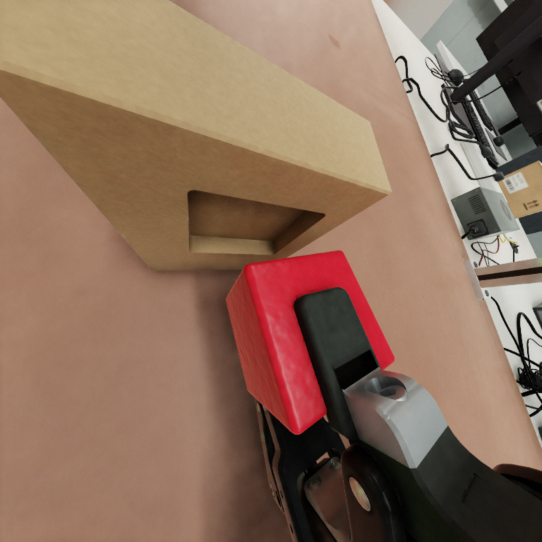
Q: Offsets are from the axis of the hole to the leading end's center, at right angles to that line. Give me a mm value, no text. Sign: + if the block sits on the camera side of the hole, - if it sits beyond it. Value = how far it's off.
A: -10.9

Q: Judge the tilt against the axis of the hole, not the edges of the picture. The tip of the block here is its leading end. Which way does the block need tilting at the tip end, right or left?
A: Right

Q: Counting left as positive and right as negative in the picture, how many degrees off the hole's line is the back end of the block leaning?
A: -11°

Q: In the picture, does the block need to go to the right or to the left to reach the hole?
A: It needs to go to the left.

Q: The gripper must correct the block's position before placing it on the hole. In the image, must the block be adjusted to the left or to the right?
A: To the left

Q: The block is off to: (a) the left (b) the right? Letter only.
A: b

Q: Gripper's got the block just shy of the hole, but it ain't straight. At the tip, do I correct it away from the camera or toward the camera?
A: Toward

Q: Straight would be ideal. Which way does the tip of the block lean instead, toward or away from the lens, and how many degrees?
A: Away from the lens, 5°

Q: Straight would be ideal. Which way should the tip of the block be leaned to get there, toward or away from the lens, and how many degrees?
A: Toward the lens, 5°
